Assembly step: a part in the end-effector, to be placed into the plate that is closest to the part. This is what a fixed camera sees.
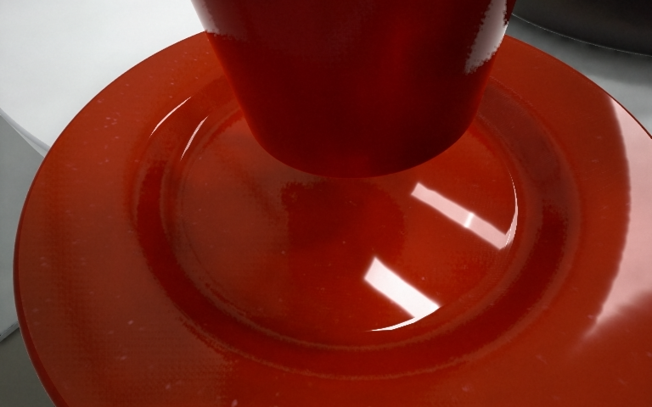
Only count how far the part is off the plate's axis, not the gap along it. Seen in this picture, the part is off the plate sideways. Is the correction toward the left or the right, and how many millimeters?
Toward the left, 3 mm
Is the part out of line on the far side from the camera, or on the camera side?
On the camera side, 11 mm.
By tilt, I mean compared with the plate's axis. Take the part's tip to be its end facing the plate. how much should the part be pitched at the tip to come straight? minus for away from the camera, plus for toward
+2°
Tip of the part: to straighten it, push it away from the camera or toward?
Toward
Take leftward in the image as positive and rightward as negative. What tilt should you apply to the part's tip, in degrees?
6°
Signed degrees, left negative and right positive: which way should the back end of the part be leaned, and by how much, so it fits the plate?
+6°
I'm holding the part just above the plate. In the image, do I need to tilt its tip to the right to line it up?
No
